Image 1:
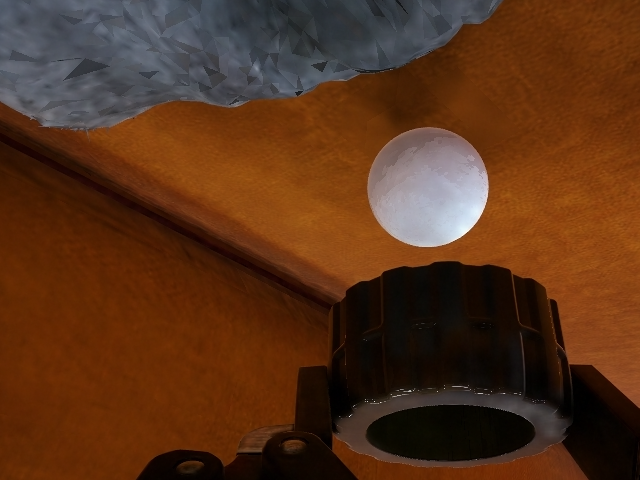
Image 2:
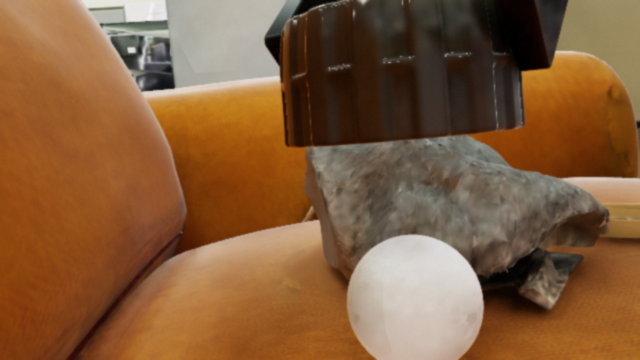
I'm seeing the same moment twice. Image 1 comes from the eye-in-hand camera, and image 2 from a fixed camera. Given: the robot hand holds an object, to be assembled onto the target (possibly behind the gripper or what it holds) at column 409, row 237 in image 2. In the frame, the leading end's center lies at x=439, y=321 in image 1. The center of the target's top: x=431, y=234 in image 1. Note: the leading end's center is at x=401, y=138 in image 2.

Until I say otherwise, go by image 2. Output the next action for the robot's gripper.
Shift the object 2.6 mm farther from the camera. Then push it straight on.
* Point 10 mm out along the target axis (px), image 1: x=433, y=262
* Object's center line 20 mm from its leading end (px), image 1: x=445, y=390
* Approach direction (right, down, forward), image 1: [0.04, -0.81, 0.58]
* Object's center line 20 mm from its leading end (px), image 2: x=395, y=62
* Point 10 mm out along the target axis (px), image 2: x=406, y=201
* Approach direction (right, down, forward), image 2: [0.09, 0.99, 0.11]
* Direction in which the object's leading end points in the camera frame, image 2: [0.09, 0.99, 0.09]
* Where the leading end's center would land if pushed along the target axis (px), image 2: x=407, y=239
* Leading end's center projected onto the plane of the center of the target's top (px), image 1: x=432, y=239
